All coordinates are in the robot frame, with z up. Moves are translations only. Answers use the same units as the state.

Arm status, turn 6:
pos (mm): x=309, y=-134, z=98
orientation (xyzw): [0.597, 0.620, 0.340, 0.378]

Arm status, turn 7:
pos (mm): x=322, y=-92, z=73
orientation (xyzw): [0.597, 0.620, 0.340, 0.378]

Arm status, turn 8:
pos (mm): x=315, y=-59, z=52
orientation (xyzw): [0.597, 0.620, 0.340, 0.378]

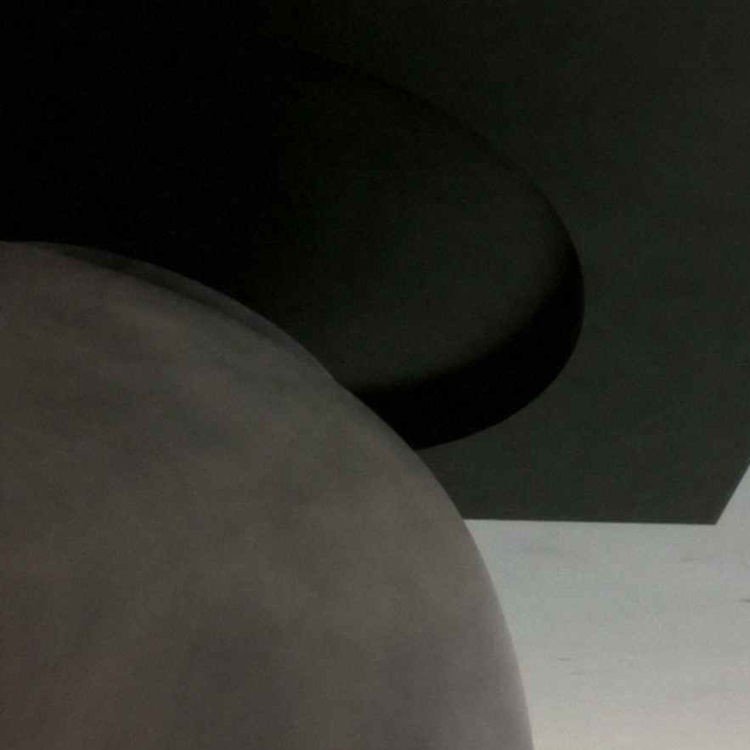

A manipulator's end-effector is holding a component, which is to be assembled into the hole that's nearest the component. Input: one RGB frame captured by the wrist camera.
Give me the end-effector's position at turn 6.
x=309, y=-134, z=98
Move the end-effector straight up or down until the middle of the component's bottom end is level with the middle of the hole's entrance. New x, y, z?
x=315, y=-59, z=41
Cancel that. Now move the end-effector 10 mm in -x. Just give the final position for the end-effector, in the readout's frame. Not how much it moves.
x=305, y=-59, z=52
